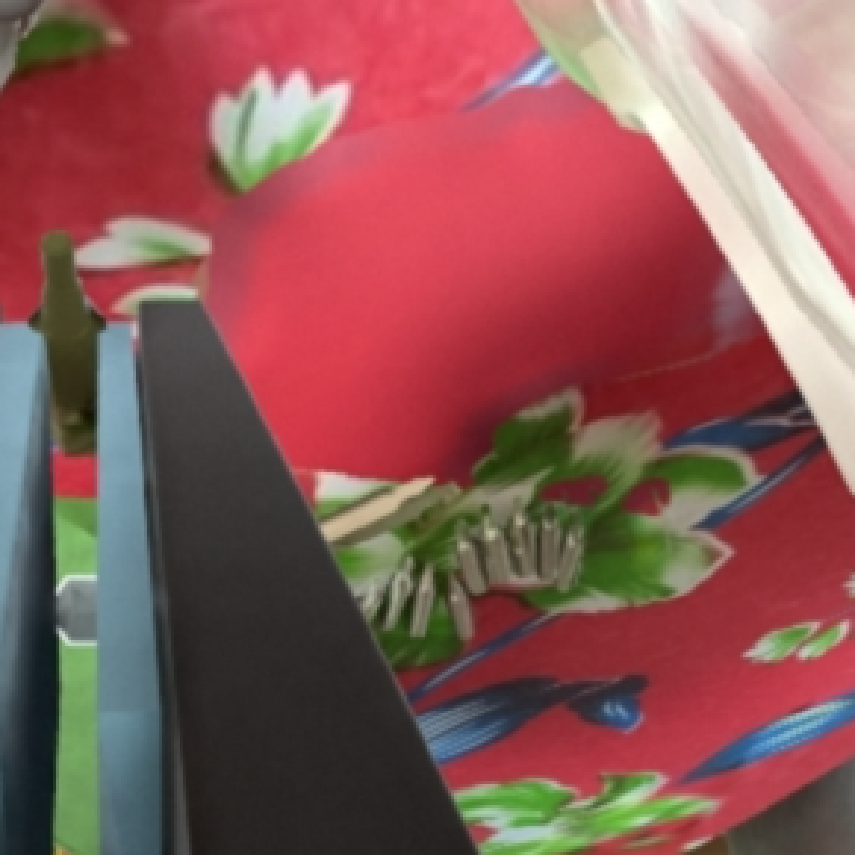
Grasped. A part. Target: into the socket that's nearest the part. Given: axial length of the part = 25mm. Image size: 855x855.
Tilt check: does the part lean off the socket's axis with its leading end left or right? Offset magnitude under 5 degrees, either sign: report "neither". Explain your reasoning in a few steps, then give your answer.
Leading end at (81, 435)
20 mm back along its center line: (62, 289)
If it were straight, that would be at (61, 287)
The difference has a component of 1.0 px right
At about 17.34 px/mm, that's 1.0 / 17.34 = 0.1 mm
Its tail end leans asin(0.1 / 20) = 0° that way
So: neither

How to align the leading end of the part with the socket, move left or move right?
left

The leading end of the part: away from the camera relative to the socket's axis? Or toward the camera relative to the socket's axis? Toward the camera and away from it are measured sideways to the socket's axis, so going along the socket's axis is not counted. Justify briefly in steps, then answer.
Leading end at (81, 435), socket at (90, 609)
Gap along the axis ≈ 56.1 mm
Pushed straight in, it lands at (110, 633)
Its miss has a component of 27.0 px toward the camera
Scale that way ≈ 7.9 px/mm
Offset = 27.0 / 7.9 = 3.4 mm
So: toward

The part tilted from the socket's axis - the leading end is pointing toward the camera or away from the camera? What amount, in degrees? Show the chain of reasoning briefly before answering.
If it were straight, the part would be seen about 26° from end-on
It's seen about 25° from end-on
Its tail end leans 26 - 25 = 1° toward the camera, so its leading end points away from the camera
So: 1 degree away

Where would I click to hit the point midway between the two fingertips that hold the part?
(73, 519)

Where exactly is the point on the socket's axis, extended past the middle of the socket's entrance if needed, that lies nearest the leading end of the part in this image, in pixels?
(50, 399)
